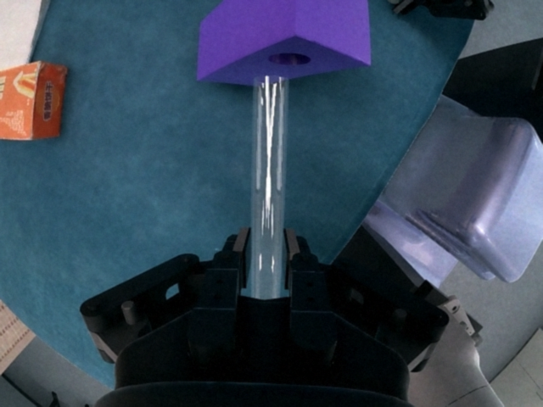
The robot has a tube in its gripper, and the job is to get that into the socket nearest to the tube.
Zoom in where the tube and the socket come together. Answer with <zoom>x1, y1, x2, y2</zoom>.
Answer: <zoom>140, 0, 350, 210</zoom>
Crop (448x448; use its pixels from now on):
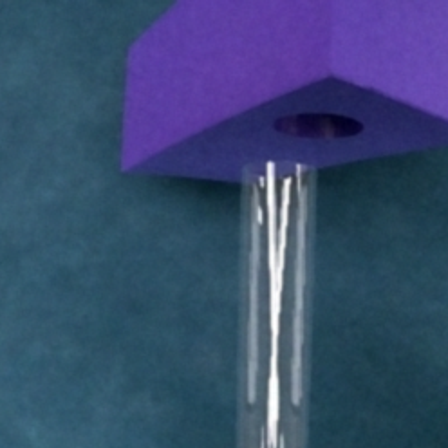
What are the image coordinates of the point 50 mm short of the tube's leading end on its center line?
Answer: [274, 354]
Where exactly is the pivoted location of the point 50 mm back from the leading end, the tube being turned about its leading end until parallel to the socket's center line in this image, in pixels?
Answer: [275, 353]
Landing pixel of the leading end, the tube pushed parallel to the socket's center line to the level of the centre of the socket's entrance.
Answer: [280, 122]
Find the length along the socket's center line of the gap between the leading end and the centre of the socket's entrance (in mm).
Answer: 13.4 mm
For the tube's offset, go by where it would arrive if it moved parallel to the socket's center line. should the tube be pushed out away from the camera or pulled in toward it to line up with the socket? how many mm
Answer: pushed out away from the camera, 3.5 mm
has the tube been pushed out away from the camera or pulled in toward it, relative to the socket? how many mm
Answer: pulled in toward the camera, 3.5 mm
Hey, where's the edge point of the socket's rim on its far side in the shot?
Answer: [316, 138]
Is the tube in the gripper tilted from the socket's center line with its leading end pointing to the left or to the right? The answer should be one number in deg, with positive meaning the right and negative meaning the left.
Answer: 0
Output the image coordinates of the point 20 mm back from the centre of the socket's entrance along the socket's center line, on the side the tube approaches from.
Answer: [316, 195]
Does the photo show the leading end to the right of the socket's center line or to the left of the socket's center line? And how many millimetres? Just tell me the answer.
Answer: Left, 10.0 mm
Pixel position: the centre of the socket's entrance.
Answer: [318, 126]
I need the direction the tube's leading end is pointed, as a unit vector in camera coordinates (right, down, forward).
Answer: [0.03, -0.97, -0.25]
